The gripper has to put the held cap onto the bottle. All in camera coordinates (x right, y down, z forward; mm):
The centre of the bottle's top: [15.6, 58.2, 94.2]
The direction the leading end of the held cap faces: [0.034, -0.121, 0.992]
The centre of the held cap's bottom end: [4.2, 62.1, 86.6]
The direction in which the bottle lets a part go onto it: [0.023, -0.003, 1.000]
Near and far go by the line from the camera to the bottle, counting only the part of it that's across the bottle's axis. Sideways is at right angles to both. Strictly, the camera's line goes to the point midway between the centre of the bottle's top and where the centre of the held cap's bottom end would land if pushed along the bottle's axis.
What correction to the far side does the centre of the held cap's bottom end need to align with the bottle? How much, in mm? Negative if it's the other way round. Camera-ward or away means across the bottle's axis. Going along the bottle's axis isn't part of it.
-2.4
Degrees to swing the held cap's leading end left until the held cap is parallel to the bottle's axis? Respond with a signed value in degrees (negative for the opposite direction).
2
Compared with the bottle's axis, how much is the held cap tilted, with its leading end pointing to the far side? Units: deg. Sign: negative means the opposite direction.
-7
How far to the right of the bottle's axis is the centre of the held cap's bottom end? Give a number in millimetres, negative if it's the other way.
-11.6
